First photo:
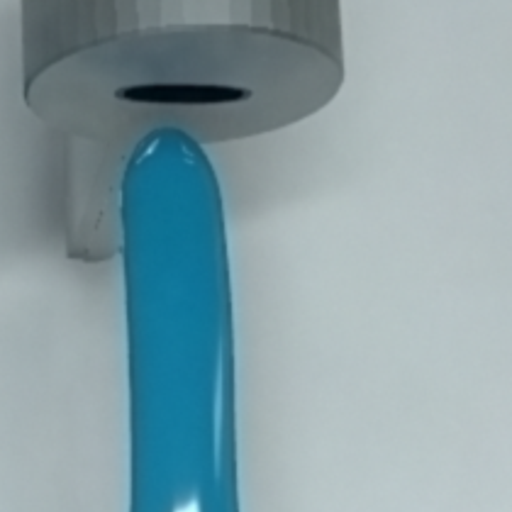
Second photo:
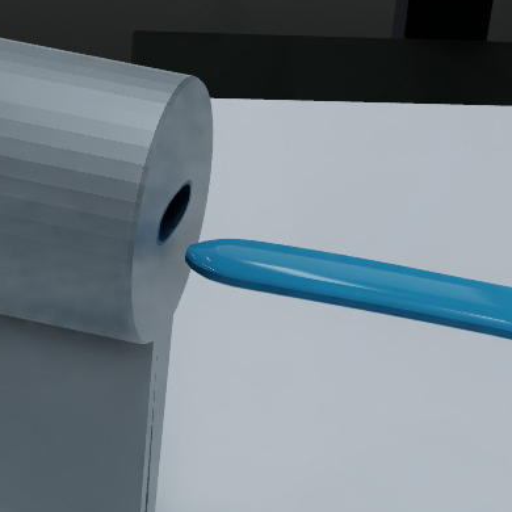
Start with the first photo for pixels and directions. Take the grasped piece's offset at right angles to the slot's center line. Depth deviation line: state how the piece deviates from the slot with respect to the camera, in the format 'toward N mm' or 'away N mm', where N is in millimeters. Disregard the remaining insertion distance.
away 4.7 mm
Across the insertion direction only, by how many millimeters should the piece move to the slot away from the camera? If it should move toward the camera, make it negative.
-4.7 mm
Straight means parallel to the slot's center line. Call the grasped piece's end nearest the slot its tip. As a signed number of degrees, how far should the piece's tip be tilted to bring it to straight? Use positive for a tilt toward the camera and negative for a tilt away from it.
+2°
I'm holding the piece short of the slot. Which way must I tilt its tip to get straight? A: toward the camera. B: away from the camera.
A
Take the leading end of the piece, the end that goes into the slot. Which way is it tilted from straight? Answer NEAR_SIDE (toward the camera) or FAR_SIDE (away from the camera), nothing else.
FAR_SIDE
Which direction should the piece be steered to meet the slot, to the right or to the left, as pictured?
It should be steered to the right.
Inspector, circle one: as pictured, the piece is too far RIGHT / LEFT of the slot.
Left
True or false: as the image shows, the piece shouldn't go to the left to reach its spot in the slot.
True
